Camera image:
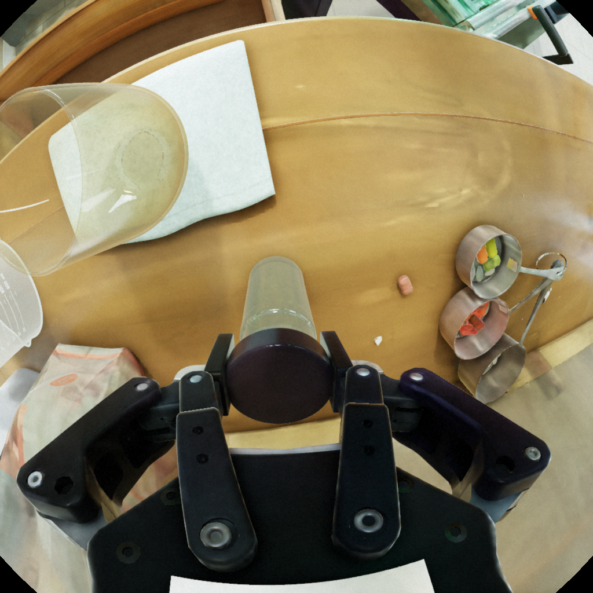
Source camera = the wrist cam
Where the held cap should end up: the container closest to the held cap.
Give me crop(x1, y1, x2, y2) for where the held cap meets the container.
crop(210, 260, 370, 420)
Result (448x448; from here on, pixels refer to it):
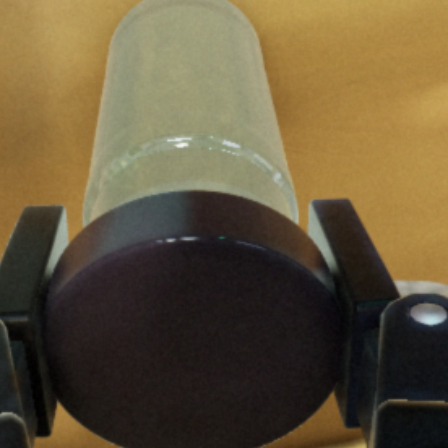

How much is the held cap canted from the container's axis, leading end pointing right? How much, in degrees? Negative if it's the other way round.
0.0

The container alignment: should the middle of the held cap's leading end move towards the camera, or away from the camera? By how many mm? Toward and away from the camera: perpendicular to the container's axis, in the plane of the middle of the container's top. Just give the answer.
Away, 8.0 mm

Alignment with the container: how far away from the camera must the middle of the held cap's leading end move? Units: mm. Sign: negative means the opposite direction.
8.0

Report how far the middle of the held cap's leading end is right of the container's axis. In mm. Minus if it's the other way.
-0.4

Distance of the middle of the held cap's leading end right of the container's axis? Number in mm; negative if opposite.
-0.4

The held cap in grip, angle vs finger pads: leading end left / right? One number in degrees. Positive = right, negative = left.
0.2

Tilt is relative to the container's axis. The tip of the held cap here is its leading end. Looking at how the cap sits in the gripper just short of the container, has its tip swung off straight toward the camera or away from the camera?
Its tip has swung 5.3° away from the camera.
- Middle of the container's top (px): (192, 267)
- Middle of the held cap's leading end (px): (191, 311)
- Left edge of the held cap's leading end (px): (49, 314)
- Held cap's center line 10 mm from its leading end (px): (193, 355)
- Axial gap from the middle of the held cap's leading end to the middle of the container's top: 19.2 mm
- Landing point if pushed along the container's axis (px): (188, 233)
